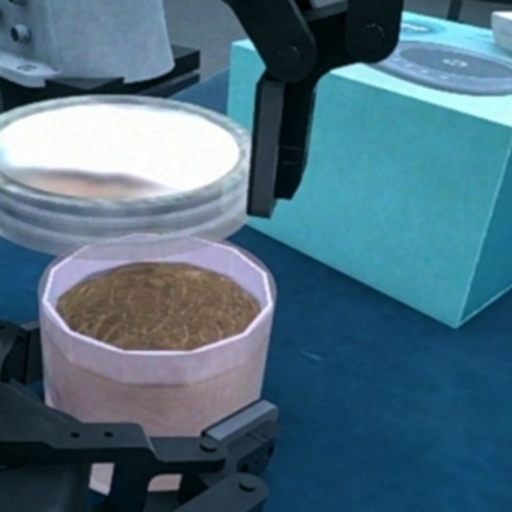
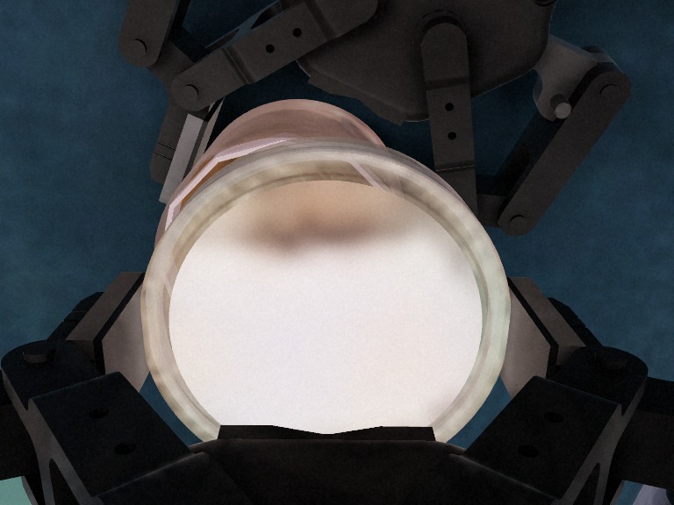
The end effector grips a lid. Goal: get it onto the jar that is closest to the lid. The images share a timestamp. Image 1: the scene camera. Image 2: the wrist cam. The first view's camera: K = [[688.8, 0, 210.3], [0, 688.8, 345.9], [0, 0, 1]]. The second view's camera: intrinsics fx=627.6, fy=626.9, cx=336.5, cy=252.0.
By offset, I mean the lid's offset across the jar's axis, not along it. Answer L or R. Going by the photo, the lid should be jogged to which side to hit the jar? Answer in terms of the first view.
R

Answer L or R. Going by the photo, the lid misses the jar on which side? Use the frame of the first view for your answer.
L
